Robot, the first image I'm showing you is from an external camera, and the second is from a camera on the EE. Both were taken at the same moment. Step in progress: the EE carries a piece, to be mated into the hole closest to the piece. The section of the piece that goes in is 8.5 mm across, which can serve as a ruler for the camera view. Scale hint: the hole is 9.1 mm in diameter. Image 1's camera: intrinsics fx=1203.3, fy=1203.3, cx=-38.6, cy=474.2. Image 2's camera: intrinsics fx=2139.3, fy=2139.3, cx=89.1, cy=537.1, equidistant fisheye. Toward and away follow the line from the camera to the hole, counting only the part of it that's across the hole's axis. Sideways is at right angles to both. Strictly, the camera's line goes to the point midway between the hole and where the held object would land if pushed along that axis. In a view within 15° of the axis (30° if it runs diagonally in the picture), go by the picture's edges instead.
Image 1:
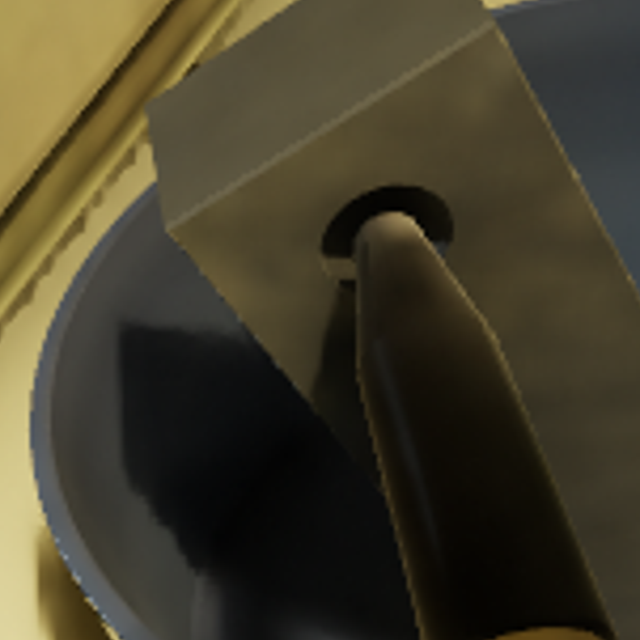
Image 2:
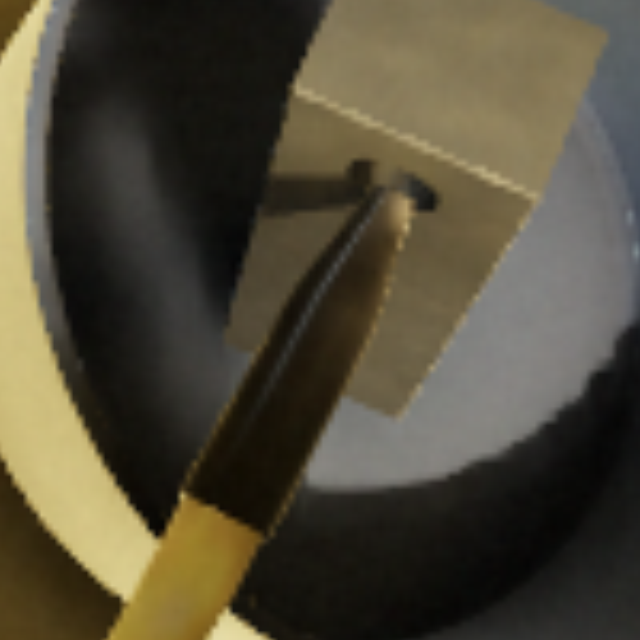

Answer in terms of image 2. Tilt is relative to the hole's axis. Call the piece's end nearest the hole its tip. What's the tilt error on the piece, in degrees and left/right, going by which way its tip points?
4° right
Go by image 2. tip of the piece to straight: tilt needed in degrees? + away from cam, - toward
+7°
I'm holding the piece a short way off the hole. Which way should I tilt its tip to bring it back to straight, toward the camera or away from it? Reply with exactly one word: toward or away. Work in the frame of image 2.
away
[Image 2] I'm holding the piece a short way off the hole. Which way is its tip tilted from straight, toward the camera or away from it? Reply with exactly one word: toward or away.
toward
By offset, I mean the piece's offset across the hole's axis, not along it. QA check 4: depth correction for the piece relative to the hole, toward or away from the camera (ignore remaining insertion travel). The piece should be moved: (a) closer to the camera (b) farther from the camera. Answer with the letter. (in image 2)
b
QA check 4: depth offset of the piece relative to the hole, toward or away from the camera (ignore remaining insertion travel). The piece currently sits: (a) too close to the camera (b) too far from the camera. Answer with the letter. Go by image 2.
a
